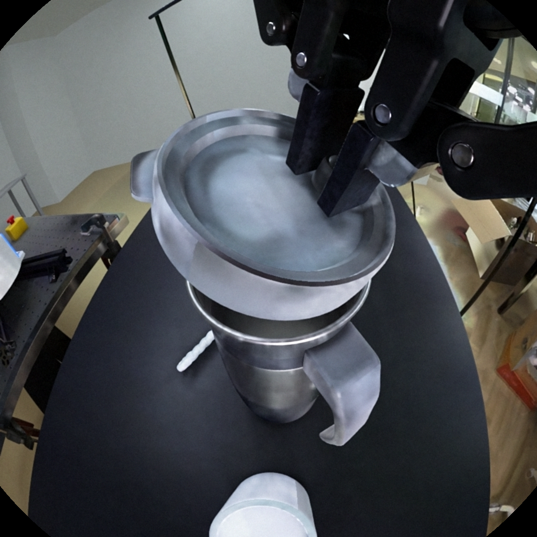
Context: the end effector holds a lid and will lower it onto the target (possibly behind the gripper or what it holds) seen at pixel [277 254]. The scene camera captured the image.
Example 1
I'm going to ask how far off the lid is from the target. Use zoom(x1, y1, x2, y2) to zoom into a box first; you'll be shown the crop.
zoom(110, 110, 430, 430)
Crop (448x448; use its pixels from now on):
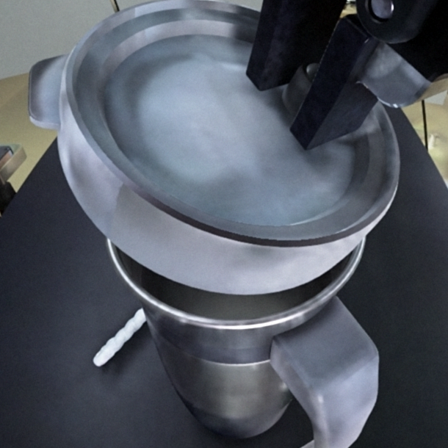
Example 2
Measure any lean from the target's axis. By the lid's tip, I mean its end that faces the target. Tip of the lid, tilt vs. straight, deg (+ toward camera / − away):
-15°
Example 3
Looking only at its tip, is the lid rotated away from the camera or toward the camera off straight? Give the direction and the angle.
Away from the camera, 15°
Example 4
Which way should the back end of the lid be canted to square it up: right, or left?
It should be canted left.
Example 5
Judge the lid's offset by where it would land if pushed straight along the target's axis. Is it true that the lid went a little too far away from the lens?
Yes
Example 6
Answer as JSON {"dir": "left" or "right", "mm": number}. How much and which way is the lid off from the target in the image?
{"dir": "left", "mm": 0.7}
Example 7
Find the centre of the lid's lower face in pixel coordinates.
(228, 132)
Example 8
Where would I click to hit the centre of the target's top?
(233, 202)
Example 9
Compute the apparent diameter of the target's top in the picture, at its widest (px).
264 px
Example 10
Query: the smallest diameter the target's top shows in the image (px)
197 px
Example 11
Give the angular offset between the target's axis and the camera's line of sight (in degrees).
46°
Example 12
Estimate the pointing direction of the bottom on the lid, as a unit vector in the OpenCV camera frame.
[-0.27, 0.45, 0.85]
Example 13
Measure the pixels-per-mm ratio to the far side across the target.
2.3
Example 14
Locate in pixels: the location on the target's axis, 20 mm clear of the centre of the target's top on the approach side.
(232, 149)
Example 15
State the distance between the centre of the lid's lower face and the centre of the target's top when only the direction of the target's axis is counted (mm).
20.6 mm
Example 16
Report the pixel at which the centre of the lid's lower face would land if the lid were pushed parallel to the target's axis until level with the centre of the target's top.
(231, 185)
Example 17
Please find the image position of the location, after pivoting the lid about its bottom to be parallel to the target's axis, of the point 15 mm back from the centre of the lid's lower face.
(226, 85)
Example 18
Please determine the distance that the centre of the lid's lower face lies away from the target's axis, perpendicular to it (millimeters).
7.8 mm
